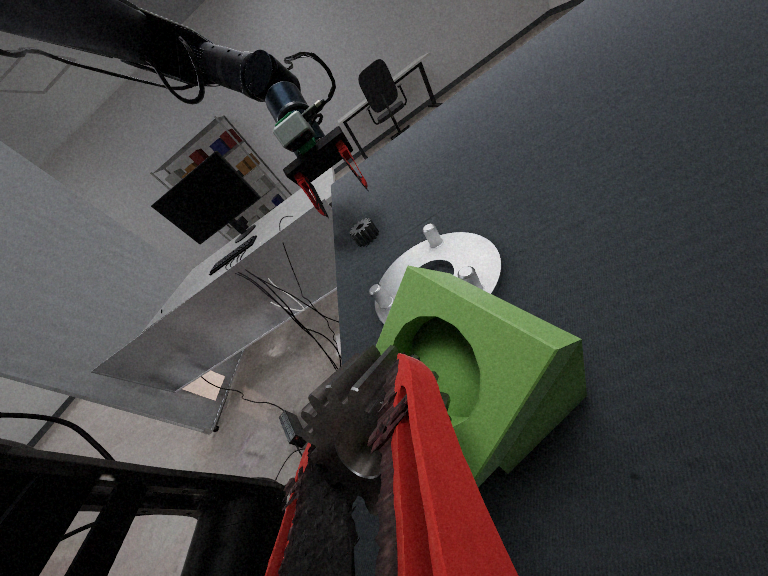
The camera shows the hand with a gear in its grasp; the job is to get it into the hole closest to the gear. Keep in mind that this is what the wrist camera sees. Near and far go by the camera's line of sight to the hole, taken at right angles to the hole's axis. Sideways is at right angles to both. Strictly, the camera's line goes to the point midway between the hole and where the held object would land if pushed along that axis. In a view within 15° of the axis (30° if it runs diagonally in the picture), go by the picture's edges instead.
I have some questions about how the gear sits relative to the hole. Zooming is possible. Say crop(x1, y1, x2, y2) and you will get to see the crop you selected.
crop(270, 260, 550, 540)
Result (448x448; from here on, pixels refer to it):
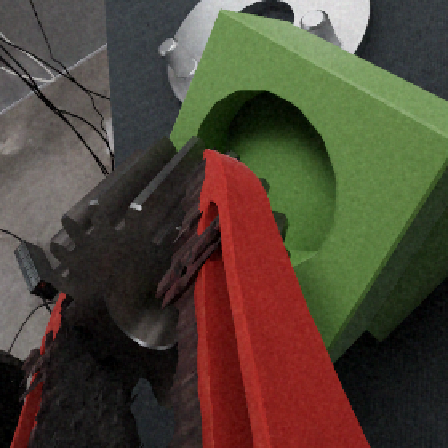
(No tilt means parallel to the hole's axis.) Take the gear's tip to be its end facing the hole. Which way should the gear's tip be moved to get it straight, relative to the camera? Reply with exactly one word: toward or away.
toward
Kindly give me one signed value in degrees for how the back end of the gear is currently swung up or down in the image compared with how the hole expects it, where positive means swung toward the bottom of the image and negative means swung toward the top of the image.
+24.9°
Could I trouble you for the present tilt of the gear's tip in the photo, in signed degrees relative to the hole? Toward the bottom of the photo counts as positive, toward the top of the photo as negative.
-24.9°
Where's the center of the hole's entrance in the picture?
(253, 175)
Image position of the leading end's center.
(197, 219)
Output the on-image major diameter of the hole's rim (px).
185 px
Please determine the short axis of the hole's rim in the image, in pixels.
136 px
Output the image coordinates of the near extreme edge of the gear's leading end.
(274, 189)
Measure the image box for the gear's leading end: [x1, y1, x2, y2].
[121, 134, 290, 299]
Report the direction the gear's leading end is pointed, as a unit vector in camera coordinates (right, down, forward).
[0.43, -0.24, 0.87]
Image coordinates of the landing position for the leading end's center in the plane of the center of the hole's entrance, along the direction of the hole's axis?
(259, 198)
